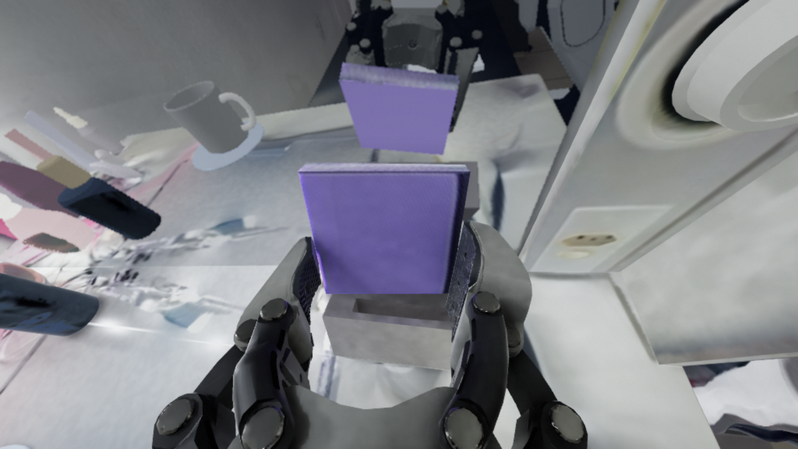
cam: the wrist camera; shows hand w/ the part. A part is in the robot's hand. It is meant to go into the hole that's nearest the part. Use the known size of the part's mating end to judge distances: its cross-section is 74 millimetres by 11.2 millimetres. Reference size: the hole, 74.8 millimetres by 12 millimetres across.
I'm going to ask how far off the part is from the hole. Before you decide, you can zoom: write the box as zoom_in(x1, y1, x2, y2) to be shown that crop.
zoom_in(270, 140, 550, 420)
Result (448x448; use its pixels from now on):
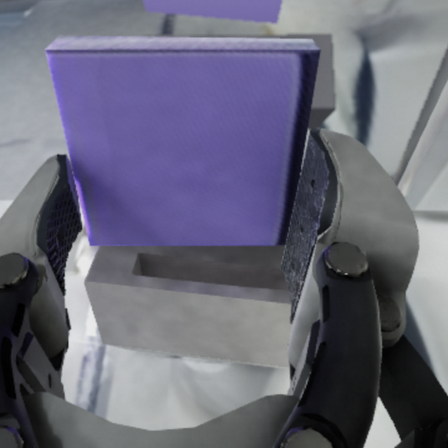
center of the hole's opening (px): (215, 271)
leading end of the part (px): (189, 236)
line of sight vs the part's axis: 40°
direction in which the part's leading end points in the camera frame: [-0.01, 0.81, 0.58]
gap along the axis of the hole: 34 mm
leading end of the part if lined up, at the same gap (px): (216, 220)
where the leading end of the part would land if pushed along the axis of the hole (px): (191, 288)
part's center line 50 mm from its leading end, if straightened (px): (185, 129)
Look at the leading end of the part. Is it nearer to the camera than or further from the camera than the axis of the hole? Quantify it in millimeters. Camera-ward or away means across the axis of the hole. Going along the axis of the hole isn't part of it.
nearer, 8 mm
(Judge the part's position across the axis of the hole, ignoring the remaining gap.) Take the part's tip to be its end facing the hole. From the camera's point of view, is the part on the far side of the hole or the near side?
The near side
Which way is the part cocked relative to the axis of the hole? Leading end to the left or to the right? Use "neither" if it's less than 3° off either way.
neither
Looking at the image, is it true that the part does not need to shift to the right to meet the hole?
No
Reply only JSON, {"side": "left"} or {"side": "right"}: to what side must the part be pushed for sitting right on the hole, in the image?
{"side": "right"}
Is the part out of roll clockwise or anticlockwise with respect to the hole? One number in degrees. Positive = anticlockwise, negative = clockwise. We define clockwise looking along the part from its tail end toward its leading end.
7
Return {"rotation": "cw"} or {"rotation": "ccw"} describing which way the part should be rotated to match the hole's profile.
{"rotation": "cw"}
